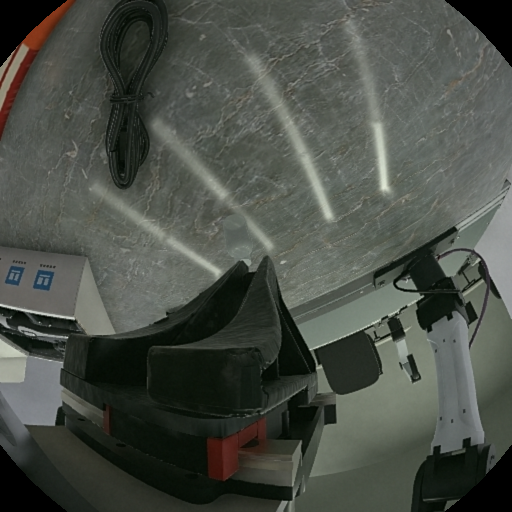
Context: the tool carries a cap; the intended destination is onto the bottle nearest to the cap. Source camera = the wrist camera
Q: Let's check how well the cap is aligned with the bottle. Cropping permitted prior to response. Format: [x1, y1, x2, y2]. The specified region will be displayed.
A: [200, 210, 300, 310]
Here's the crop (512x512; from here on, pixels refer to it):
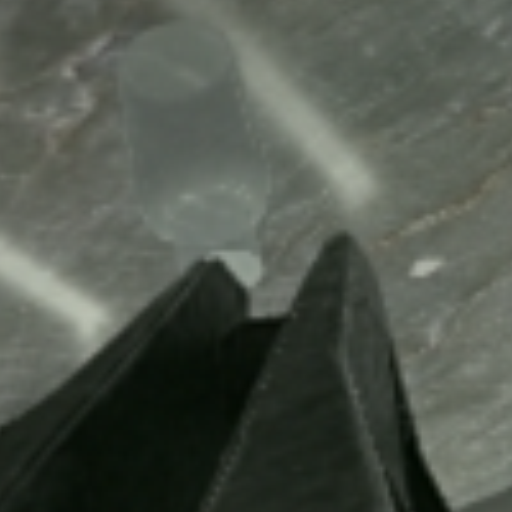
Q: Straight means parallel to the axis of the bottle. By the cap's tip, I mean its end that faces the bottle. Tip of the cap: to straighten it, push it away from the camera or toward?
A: Away
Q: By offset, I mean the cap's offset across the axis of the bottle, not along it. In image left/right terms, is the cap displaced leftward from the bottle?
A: No
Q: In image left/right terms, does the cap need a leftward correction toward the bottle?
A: Yes
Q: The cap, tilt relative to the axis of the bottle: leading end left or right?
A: Right
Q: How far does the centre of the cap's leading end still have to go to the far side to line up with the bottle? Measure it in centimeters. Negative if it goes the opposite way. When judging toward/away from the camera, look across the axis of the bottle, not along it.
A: 0.67
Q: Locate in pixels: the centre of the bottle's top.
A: (222, 275)
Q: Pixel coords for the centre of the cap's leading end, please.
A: (281, 338)
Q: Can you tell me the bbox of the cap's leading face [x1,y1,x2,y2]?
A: [221, 313, 341, 360]
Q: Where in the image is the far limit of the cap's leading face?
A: (286, 359)
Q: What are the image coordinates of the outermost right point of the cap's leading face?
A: (341, 333)
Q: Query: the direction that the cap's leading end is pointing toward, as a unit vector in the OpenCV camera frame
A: [-0.05, -0.88, 0.47]
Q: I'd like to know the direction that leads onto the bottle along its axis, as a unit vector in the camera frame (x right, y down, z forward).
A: [-0.21, -0.79, 0.58]
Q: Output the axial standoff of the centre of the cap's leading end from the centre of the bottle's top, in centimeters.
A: 1.59
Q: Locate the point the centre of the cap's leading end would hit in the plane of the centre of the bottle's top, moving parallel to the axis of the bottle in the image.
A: (257, 239)
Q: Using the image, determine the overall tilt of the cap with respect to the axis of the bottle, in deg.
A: 12
